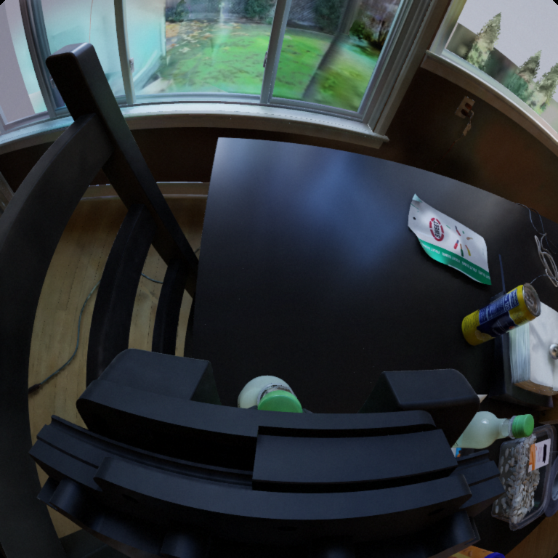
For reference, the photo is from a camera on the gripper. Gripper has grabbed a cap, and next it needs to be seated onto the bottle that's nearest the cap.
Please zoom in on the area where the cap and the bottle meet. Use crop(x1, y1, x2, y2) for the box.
crop(220, 370, 320, 470)
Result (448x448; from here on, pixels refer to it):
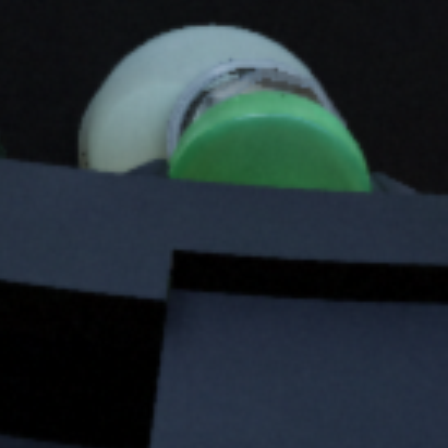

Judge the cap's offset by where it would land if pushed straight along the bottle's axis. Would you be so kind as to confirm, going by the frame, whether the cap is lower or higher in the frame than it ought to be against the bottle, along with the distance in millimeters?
Lower, 6.4 mm

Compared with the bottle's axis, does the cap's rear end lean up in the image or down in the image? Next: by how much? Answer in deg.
down, 10 degrees

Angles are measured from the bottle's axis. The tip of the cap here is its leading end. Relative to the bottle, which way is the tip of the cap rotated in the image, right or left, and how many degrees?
Right, 9 degrees

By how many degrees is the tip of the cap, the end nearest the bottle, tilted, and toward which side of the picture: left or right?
9° to the right

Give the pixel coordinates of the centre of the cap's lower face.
(266, 184)

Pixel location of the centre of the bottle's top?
(275, 138)

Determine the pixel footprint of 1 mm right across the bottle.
7.2

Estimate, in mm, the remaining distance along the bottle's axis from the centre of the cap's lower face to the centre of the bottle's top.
Can't tell exactly when looking along the axis: probably 0 to 18 mm. A look from the side would help.

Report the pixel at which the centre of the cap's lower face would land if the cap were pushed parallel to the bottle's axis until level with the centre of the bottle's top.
(256, 183)

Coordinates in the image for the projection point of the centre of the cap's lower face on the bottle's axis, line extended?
(286, 137)
